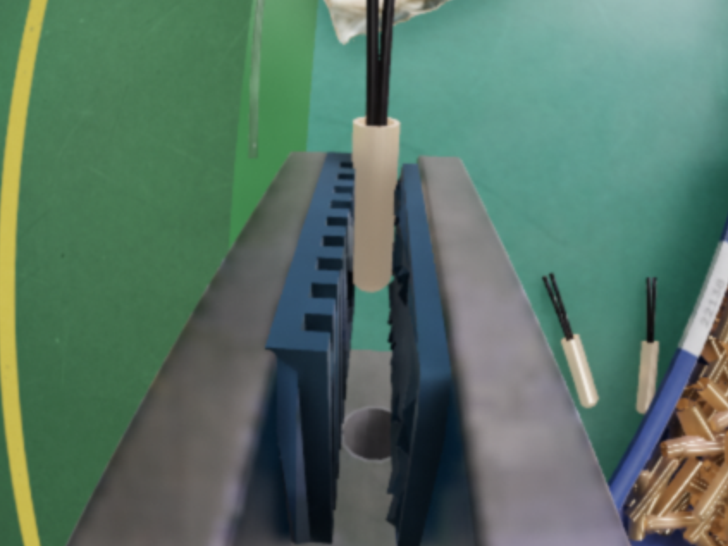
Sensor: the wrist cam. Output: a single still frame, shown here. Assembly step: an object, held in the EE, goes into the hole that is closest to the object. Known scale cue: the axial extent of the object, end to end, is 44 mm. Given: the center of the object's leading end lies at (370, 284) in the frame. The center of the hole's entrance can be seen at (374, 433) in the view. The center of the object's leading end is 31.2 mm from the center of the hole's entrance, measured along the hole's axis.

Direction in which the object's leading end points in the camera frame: [-0.03, 0.92, 0.39]
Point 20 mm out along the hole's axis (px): (381, 354)
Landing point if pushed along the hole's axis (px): (362, 422)
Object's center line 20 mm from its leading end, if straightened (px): (377, 152)
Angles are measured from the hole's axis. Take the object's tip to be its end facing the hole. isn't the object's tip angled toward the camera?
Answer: yes
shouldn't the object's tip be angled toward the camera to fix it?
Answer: no
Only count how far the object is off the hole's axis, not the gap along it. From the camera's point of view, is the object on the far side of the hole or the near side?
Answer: The far side
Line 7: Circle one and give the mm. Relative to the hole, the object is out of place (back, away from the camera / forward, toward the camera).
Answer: Back, away from the camera, 2 mm
